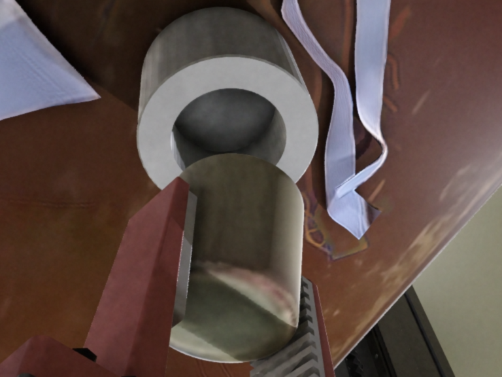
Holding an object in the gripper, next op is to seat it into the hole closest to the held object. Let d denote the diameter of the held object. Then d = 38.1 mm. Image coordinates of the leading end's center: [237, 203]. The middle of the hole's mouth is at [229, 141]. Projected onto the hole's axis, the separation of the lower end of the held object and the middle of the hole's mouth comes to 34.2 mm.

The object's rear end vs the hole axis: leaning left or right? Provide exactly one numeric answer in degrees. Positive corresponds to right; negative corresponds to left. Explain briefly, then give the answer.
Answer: Leading end at [237, 203]
30 mm back along its center line: [223, 283]
If it were straight, that would be at [249, 276]
The difference has a component of 26.8 px left
At about 4.03 px/mm, that's 26.8 / 4.03 = 6.7 mm
Its rear end leans asin(6.7 / 30) = 13° that way, so its leading end points right
Answer: -13

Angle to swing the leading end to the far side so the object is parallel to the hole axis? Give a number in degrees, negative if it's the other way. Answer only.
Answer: 4

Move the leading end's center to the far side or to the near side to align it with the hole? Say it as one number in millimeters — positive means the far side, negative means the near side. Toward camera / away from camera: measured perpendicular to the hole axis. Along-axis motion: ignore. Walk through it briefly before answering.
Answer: Leading end at [237, 203], hole at [229, 141]
Gap along the axis ≈ 34.2 mm
Pushed straight in, it lands at [228, 142]
Its miss has a component of 0.7 px to the far side
Scale that way ≈ 2.57 px/mm
Offset = 0.7 / 2.57 = 0.3 mm
Answer: -0.3

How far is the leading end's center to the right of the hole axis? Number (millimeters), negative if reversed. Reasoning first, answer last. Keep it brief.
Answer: Leading end at [237, 203], hole at [229, 141]
Gap along the axis ≈ 34.2 mm
Pushed straight in, it lands at [228, 142]
Its miss has a component of 1.3 px left
Scale that way ≈ 2.99 px/mm
Offset = 1.3 / 2.99 = 0.4 mm
Answer: -0.4
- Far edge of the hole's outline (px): [236, 187]
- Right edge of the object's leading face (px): [304, 202]
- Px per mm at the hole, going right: 3.0
